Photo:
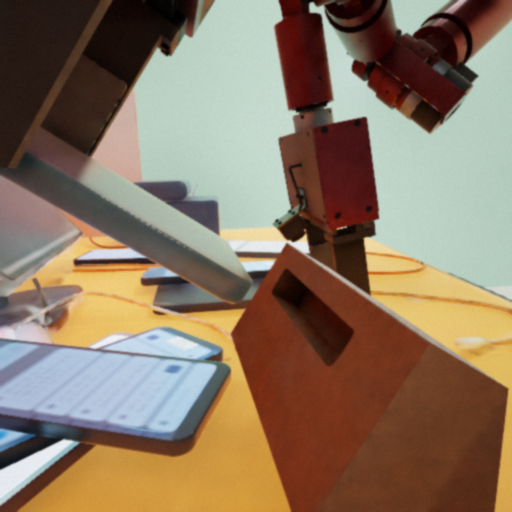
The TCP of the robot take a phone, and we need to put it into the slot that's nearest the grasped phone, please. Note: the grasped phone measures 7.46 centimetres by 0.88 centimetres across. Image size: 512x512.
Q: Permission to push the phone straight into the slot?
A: Yes. It's lined up and straight, so push it straight in.
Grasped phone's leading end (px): (234, 268)
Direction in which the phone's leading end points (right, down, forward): [0.82, 0.50, 0.27]
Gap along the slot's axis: 31.6 mm
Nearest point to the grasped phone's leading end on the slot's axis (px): (234, 268)
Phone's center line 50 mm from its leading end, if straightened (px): (108, 198)
